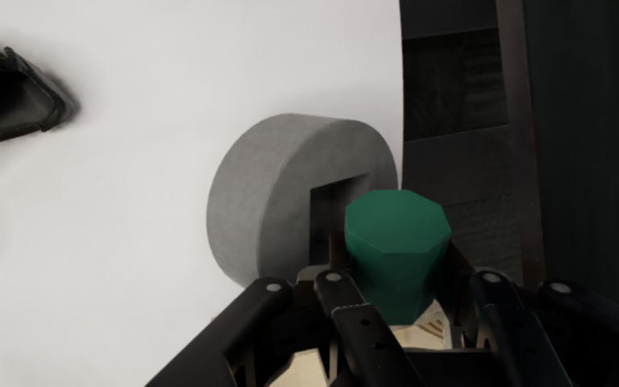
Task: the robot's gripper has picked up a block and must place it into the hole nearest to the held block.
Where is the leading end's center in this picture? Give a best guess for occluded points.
[355, 234]
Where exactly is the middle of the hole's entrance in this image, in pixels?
[340, 224]
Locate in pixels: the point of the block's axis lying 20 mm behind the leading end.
[393, 258]
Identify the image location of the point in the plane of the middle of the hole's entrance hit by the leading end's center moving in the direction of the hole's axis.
[338, 228]
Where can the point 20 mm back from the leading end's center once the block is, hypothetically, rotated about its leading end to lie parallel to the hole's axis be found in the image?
[394, 249]
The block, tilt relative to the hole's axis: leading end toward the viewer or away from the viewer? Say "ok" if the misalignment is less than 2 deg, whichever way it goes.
toward
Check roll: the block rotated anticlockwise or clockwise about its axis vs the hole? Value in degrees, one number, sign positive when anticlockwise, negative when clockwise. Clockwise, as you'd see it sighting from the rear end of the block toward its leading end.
13
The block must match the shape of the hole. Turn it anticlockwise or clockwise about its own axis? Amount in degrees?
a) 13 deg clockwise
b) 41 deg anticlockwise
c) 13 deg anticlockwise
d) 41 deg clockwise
a
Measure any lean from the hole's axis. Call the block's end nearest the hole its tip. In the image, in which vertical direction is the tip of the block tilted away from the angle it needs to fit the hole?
Up
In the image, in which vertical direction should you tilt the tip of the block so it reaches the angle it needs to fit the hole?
Down
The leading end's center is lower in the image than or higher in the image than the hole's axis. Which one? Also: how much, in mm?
2 mm lower
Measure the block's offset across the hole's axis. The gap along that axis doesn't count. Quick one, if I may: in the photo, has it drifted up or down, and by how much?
Down, 2 mm
